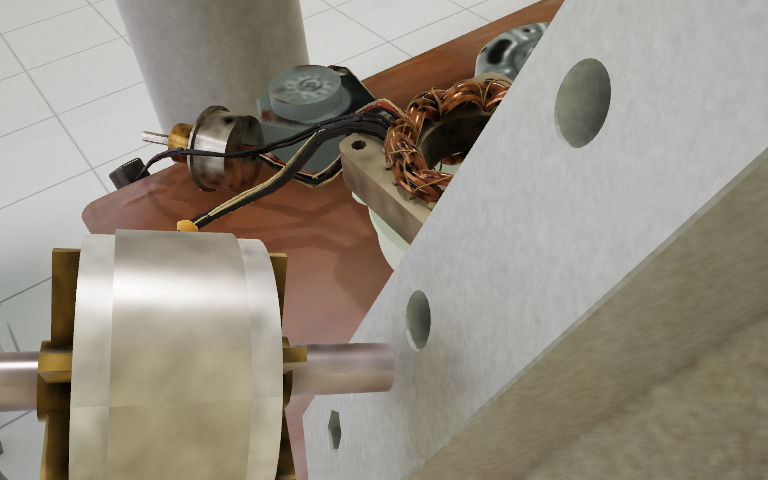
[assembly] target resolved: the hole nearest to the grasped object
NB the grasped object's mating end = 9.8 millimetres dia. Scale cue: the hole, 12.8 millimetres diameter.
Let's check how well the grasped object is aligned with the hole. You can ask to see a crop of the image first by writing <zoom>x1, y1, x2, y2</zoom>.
<zoom>250, 180, 550, 480</zoom>
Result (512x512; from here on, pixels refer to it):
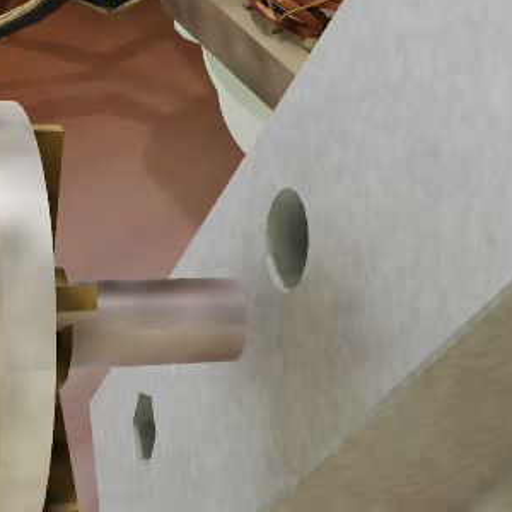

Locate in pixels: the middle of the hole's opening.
(286, 239)

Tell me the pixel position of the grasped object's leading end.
(231, 319)

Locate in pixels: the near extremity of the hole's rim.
(308, 238)

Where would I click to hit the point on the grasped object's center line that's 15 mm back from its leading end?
(109, 323)

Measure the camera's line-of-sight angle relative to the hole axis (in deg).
65.5

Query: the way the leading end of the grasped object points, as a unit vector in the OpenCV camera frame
[0.93, 0.03, 0.36]

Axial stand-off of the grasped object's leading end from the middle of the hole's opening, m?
0.008 m

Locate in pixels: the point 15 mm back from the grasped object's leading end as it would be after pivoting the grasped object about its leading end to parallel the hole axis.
(110, 319)

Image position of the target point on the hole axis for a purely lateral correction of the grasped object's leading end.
(227, 238)

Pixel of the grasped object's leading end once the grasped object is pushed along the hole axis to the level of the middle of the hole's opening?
(291, 319)

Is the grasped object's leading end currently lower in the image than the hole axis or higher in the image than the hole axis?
Lower

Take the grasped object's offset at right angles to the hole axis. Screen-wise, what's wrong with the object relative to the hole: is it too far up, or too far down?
It's too far down on the screen.

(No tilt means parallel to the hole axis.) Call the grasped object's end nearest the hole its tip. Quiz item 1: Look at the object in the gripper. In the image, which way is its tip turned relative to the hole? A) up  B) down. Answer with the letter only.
A

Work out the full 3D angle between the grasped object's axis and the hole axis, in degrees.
2.1
